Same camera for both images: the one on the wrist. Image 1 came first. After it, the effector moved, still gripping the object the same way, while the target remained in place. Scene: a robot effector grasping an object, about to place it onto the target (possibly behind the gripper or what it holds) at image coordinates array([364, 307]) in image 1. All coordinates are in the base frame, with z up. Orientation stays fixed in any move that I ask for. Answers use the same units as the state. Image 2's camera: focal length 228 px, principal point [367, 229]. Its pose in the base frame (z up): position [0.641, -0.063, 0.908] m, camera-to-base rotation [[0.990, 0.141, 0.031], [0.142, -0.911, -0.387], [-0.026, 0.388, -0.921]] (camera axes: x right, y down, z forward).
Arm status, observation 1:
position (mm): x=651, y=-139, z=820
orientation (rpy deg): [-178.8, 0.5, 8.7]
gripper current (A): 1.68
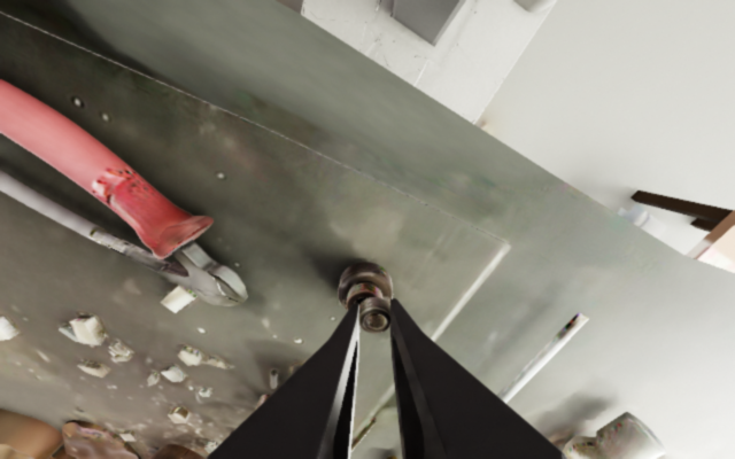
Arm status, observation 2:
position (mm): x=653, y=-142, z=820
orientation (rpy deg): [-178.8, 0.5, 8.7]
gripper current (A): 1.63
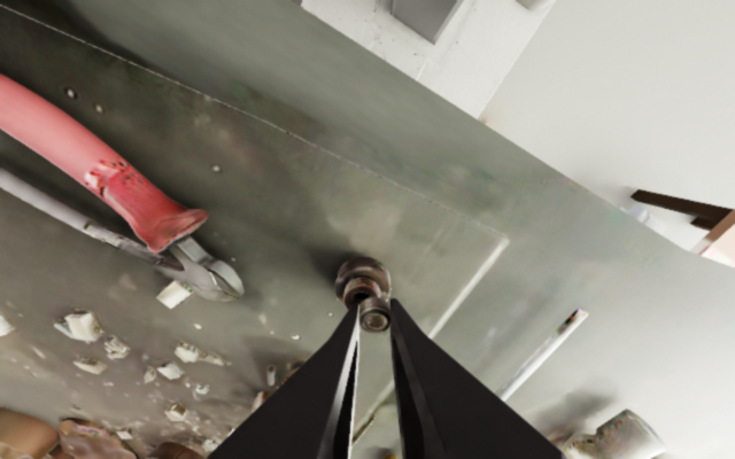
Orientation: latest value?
[-178.8, 0.5, 8.7]

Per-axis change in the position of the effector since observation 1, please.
x=2, y=-3, z=0
